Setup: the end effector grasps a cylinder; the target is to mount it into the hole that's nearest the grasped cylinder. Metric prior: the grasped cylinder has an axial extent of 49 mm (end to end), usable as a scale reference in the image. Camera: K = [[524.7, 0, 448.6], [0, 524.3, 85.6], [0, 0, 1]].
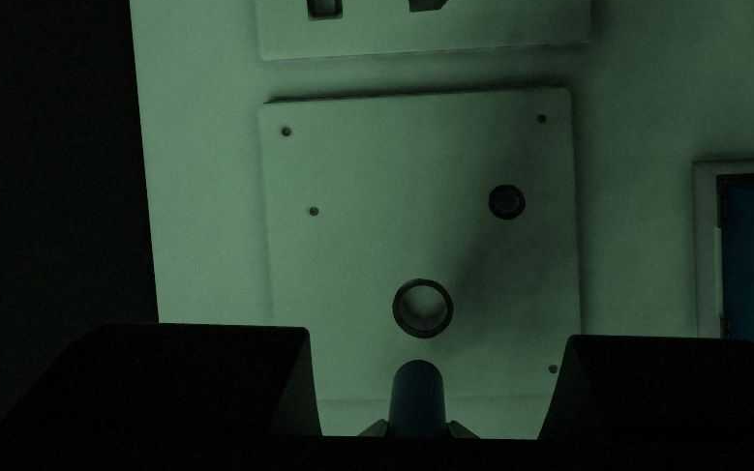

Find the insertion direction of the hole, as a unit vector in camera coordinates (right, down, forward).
[0.04, -0.06, 1.00]
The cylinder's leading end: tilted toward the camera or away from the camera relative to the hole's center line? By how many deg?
Away, 8°
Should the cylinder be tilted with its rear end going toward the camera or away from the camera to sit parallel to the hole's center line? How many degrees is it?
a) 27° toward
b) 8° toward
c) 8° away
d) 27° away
c
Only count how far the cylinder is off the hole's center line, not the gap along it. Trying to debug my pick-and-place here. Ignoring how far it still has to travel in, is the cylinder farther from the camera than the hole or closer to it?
Farther
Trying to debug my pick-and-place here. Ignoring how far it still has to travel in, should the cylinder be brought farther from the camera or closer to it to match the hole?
Closer
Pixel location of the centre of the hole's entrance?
[423, 308]
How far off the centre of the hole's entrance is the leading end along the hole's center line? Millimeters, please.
24 mm
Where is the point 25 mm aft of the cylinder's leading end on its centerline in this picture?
[416, 432]
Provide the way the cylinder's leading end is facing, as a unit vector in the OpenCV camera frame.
[-0.05, 0.07, 1.00]
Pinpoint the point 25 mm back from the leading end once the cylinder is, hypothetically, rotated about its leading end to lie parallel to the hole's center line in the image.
[408, 444]
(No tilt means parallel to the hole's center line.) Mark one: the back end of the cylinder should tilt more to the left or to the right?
left
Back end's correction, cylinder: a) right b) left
b
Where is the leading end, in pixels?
[417, 385]
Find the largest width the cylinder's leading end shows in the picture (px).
53 px
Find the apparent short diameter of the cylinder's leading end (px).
50 px
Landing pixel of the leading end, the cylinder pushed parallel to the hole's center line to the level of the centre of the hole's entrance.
[424, 343]
